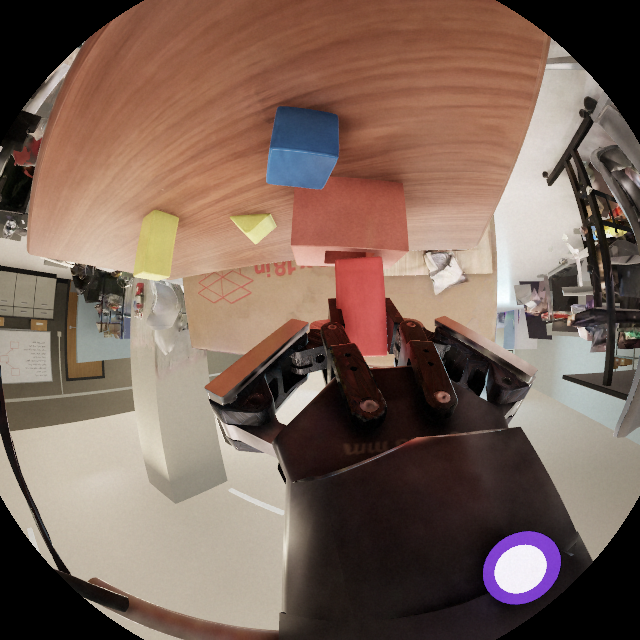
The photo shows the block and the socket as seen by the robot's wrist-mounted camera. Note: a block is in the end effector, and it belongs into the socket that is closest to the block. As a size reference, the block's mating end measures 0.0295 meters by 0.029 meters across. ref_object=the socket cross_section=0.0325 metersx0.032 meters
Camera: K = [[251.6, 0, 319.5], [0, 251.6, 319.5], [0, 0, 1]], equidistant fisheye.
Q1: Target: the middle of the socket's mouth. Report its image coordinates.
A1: [347, 258]
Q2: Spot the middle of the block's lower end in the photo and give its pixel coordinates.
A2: [359, 263]
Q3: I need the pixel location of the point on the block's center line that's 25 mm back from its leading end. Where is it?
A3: [361, 300]
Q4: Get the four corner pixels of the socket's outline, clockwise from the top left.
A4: [325, 250], [375, 253], [365, 265], [324, 263]
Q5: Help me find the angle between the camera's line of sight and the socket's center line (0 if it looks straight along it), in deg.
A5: 73
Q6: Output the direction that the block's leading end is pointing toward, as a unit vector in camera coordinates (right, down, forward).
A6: [-0.03, -1.00, 0.05]
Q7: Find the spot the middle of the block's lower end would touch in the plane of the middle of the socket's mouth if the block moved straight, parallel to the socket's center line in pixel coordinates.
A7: [359, 254]
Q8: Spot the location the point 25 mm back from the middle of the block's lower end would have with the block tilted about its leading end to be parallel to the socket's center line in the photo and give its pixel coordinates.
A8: [359, 300]
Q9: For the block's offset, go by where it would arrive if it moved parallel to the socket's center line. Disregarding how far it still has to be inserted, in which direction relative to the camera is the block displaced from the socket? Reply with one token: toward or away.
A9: toward
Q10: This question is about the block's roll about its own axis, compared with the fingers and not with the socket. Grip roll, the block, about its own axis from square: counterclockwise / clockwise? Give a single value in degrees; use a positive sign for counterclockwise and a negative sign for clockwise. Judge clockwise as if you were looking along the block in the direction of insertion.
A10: 13
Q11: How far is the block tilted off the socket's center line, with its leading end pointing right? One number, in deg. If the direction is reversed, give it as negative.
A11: -3
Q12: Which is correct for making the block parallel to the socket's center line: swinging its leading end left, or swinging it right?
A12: Right
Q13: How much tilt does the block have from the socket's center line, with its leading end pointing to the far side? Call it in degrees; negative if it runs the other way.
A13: 0
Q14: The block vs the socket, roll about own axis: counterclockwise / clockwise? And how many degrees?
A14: 13° counterclockwise
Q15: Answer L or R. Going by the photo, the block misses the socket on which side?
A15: R
